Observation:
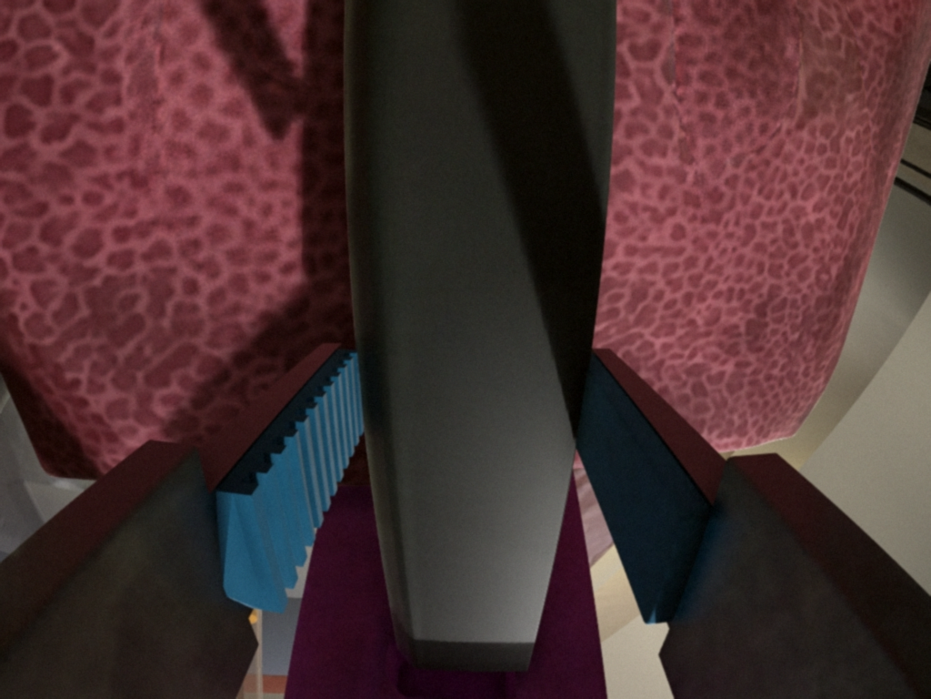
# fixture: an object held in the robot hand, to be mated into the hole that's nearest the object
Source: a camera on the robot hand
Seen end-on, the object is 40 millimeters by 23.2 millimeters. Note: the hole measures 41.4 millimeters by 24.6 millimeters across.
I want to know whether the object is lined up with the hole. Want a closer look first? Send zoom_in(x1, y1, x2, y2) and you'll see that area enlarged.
zoom_in(180, 130, 740, 690)
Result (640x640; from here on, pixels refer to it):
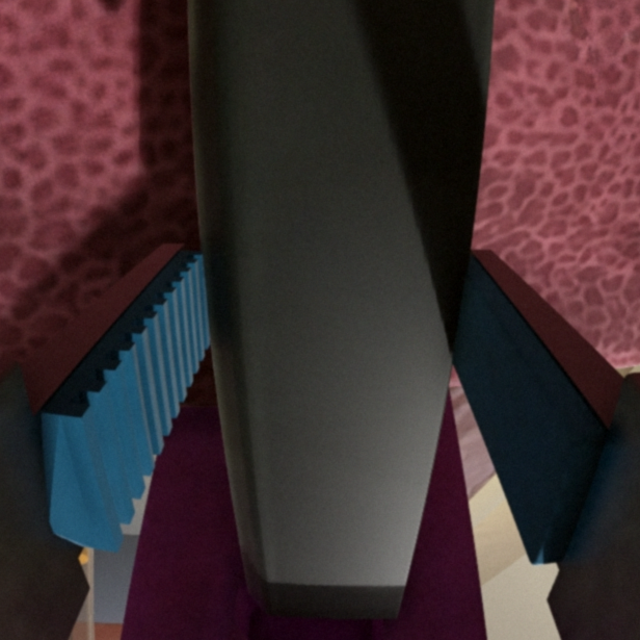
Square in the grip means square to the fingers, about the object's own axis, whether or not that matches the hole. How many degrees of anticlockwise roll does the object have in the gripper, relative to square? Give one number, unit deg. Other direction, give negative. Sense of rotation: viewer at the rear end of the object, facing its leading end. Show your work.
Across its leading end, its midline runs from (249, 579) to (394, 583)
Square in the fingers, that would run from (249, 580) to (394, 583)
So it's rolled about 0°
=> 0
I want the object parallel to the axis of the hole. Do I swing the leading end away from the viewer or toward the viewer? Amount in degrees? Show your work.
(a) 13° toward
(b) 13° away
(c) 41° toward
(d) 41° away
Leading end at (322, 583)
50 mm back along its center line: (324, 467)
If it were straight, that would be at (323, 511)
The difference has a component of 46.9 px away from the viewer
At about 4.24 px/mm, that's 46.9 / 4.24 = 11.1 mm
Its rear end leans asin(11.1 / 50) = 13° that way, so its leading end points toward the viewer
=> b
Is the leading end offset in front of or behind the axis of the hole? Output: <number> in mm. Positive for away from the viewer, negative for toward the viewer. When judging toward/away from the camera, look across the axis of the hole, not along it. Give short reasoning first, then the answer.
Leading end at (322, 583), hole at (308, 609)
Gap along the axis ≈ 7.7 mm
Pushed straight in, it lands at (321, 590)
Its miss has a component of 18.5 px away from the viewer
Scale that way ≈ 3.19 px/mm
Offset = 18.5 / 3.19 = 5.8 mm
=> 5.8
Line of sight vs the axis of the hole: 14°
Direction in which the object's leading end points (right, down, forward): [-0.02, 0.90, 0.43]
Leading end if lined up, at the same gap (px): (308, 602)
